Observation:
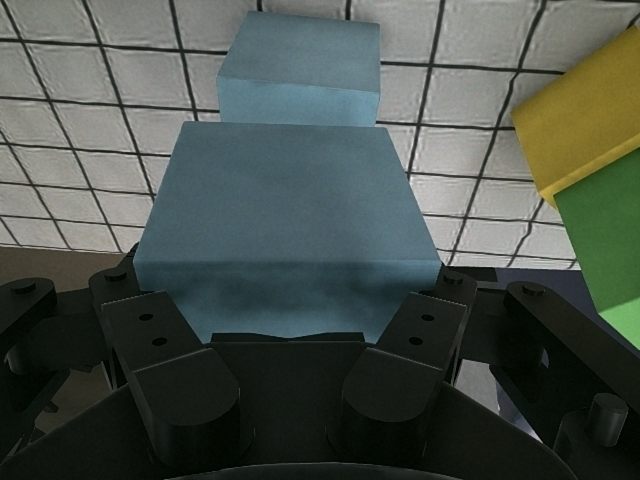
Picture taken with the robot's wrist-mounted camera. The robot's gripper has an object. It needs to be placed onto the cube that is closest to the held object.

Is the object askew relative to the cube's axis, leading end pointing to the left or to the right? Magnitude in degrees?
left, 7°
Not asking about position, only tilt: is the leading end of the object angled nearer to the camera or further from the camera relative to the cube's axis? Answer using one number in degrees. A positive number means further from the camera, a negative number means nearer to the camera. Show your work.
Leading end at (285, 207)
50 mm back along its center line: (287, 302)
If it were straight, that would be at (262, 316)
The difference has a component of 14.5 px nearer to the camera
At about 1.77 px/mm, that's 14.5 / 1.77 = 8.2 mm
Its tail end leans asin(8.2 / 50) = 9° that way, so its leading end points further from the camera
Final answer: 9
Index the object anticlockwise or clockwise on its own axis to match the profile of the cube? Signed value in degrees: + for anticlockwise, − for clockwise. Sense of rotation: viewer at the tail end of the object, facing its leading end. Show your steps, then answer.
Across its leading end, its midline runs from (194, 205) to (372, 208)
Matched to the cube, that would run from (194, 206) to (372, 207)
So it's rolled about 1° clockwise
Final answer: 1
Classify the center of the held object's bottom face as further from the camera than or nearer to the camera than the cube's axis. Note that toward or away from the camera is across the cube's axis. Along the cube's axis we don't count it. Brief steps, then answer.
Leading end at (285, 207), cube at (295, 153)
Gap along the axis ≈ 48.7 mm
Pushed straight on, it lands at (300, 134)
Its miss has a component of 19.0 px nearer to the camera
Scale that way ≈ 1.74 px/mm
Offset = 19.0 / 1.74 = 10.9 mm
Final answer: nearer
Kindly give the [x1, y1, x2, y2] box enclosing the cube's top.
[213, 76, 381, 213]
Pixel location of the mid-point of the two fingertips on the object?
(286, 252)
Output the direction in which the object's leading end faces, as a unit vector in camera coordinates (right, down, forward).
[-0.07, -0.64, 0.77]
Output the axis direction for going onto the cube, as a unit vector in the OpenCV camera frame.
[0.09, -0.74, 0.67]
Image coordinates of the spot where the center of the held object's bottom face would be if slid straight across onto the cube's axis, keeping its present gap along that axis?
(280, 225)
